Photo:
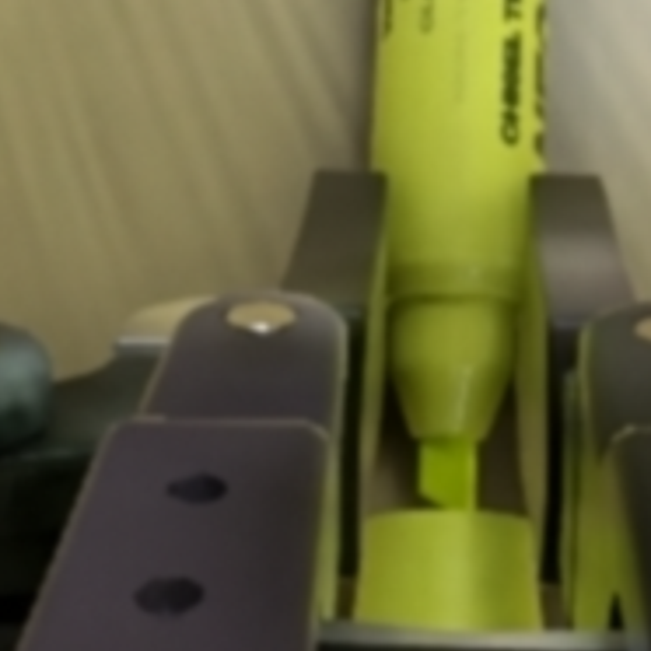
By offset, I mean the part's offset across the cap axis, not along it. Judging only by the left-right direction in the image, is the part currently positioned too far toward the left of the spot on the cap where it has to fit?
No
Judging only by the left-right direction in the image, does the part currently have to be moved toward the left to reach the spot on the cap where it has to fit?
Yes
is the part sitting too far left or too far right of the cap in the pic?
too far right
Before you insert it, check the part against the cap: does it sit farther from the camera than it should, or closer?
Farther
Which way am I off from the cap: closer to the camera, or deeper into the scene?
Deeper into the scene.
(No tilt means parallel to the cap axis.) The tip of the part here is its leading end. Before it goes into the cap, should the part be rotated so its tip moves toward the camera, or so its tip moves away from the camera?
It should be rotated so its tip moves toward the camera.
